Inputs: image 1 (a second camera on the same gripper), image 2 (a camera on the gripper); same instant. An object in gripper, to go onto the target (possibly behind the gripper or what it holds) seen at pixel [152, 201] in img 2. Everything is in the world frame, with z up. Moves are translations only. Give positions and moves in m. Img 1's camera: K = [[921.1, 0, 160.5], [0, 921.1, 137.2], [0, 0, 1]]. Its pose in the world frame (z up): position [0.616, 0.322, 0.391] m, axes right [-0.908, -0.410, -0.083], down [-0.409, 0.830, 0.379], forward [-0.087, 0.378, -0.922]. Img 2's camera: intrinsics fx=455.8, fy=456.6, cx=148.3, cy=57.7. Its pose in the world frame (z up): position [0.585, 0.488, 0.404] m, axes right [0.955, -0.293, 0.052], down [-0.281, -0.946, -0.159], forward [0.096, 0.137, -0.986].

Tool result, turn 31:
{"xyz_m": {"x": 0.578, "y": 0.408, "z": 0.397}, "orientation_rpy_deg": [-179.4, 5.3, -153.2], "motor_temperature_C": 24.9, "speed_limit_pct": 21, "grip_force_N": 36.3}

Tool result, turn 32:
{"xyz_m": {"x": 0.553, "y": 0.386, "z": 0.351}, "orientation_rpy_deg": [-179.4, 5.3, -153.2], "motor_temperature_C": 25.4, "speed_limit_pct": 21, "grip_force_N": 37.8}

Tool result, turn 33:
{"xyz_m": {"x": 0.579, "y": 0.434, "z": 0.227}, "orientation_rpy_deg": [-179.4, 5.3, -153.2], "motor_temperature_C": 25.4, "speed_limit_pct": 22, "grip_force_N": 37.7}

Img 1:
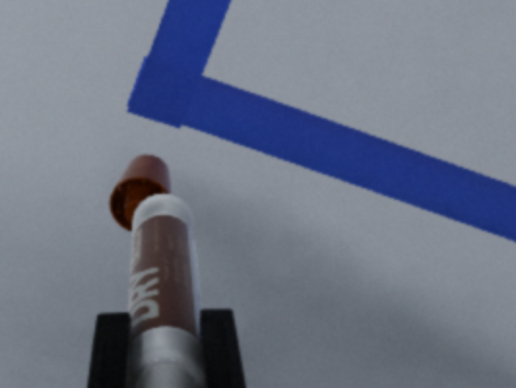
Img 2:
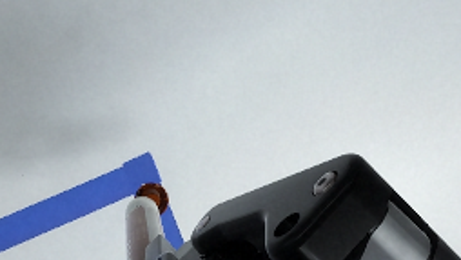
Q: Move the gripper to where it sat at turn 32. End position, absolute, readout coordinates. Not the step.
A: {"x": 0.553, "y": 0.386, "z": 0.351}

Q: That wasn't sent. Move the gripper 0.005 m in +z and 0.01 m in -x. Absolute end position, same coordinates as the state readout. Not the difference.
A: {"x": 0.569, "y": 0.434, "z": 0.232}

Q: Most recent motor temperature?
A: 25.4 C

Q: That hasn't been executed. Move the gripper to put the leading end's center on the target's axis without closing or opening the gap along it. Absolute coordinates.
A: {"x": 0.586, "y": 0.437, "z": 0.227}
